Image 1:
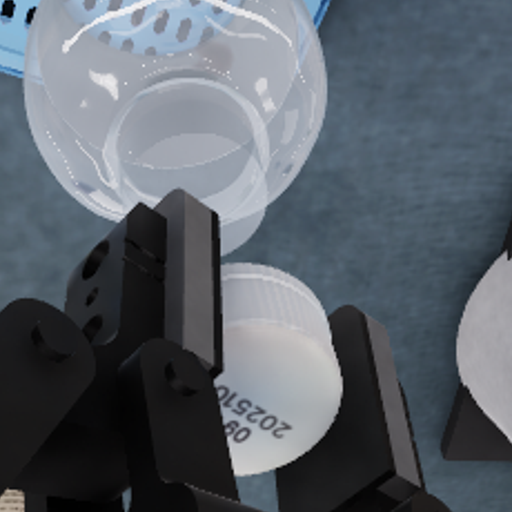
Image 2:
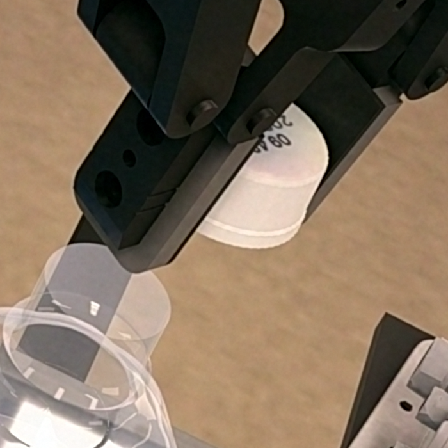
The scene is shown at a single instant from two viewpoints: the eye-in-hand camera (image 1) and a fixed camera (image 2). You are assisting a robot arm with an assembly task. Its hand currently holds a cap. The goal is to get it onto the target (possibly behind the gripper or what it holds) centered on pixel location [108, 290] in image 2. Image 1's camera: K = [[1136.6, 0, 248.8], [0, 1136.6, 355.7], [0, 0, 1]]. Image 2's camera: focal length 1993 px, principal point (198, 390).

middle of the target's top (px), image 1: (195, 199)
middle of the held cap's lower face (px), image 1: (232, 345)
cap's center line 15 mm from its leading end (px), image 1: (246, 405)
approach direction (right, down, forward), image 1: [-0.12, -0.60, 0.79]
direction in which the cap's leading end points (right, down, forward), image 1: [-0.15, -0.58, 0.80]
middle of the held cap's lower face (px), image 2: (221, 190)
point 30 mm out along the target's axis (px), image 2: (169, 171)
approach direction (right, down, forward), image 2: [-0.38, 0.66, 0.64]
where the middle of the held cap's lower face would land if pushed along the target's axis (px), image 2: (162, 300)
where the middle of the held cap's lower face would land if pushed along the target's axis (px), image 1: (215, 250)
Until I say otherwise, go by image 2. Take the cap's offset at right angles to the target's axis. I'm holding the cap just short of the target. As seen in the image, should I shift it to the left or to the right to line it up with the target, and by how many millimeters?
To the left, 9.8 mm
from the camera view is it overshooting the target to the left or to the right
to the right
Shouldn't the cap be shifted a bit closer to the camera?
Yes
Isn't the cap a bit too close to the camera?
No
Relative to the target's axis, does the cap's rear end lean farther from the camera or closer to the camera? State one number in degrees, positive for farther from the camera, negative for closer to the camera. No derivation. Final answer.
1.4
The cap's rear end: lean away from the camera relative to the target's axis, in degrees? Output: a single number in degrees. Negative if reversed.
1.4
